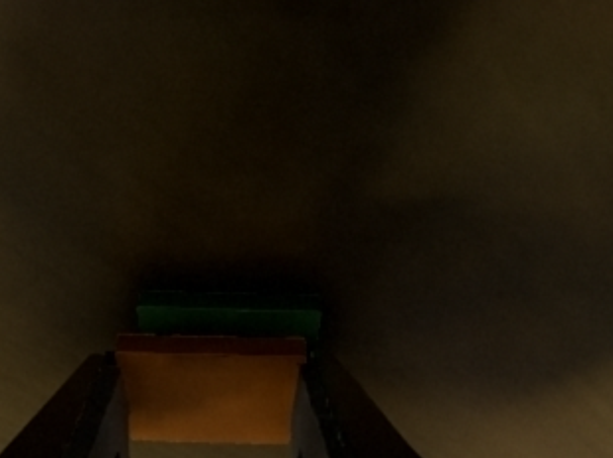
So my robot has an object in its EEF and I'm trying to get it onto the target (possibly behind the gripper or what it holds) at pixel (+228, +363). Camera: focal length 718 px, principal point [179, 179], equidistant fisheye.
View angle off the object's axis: 59°
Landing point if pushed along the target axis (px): [212, 366]
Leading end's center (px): [210, 384]
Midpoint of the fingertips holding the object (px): [210, 386]
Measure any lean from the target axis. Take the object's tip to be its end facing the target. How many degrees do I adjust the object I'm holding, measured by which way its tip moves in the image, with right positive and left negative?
2°
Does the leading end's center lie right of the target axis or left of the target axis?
Left
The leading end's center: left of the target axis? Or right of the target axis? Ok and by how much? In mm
2.4 mm left
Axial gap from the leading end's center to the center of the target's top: 3.2 mm
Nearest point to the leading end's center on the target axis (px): [227, 381]
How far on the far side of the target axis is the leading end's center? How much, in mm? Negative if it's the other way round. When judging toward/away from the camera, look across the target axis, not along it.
1.0
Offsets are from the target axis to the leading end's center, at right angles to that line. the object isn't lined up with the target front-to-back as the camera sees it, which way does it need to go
forward, toward the camera
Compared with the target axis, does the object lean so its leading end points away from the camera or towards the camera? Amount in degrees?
1° towards
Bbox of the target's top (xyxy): [135, 307, 322, 408]
